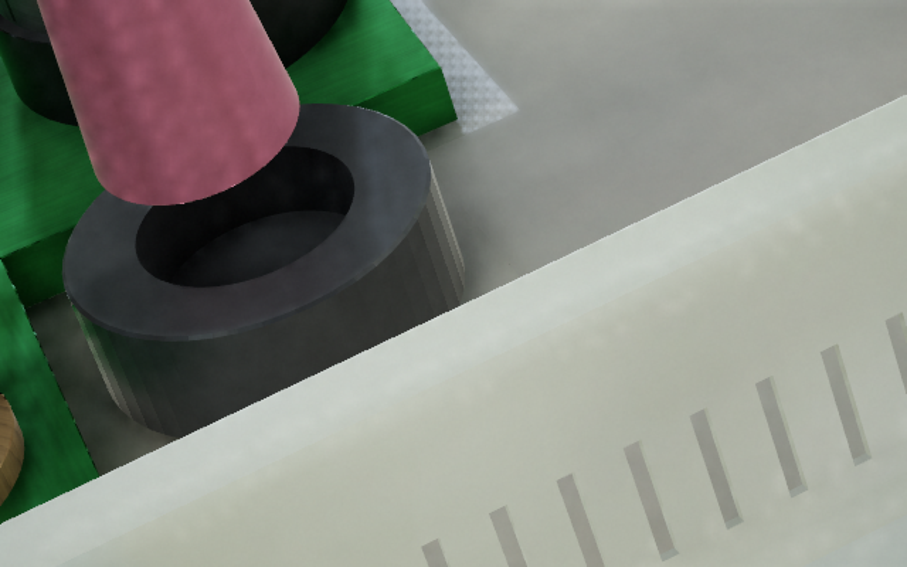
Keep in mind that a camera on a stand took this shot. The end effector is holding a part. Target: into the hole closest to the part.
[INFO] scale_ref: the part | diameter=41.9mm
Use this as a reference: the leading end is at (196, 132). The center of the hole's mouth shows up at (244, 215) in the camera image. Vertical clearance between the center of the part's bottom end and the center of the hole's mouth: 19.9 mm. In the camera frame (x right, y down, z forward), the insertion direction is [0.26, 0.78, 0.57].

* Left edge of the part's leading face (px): (95, 173)
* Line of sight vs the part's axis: 54.5°
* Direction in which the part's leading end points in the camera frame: [0.27, 0.72, 0.64]
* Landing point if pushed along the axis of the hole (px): (227, 214)

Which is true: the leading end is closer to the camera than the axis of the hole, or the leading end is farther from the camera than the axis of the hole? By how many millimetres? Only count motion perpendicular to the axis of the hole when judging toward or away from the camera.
2.5 mm farther

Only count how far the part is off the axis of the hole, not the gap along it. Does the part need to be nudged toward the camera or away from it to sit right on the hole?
Toward it

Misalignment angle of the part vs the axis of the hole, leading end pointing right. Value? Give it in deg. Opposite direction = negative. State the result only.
1.6

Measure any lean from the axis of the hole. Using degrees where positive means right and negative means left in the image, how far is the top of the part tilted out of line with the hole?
-1.6°

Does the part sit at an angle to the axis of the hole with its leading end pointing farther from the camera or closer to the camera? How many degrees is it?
4.9° farther

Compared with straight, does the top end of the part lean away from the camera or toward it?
toward
